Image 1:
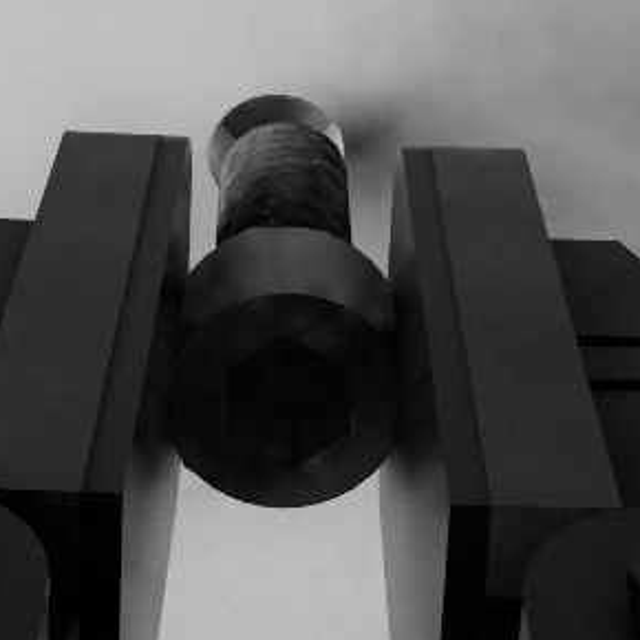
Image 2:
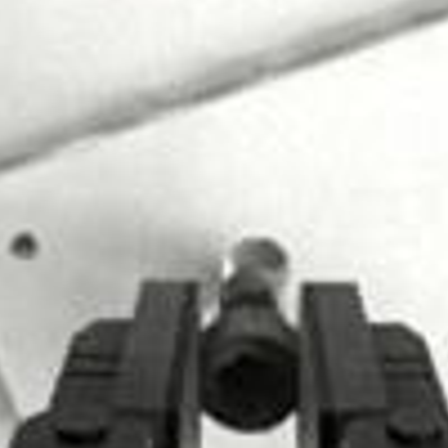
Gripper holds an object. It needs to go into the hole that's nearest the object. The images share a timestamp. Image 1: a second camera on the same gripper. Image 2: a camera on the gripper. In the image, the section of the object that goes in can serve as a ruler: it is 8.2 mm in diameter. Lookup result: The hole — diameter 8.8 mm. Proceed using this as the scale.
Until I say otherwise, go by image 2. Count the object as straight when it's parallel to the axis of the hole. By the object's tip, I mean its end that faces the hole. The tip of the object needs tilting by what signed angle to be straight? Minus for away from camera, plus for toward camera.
-3°
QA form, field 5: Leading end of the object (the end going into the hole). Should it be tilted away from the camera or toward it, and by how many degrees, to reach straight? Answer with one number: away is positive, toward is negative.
3°
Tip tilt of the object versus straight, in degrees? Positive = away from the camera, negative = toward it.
-3°
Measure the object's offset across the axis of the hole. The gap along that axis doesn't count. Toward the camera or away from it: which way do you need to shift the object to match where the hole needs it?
Toward
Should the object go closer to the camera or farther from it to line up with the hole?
Closer
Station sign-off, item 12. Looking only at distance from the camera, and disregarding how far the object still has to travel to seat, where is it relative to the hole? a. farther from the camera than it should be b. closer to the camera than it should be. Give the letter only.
a
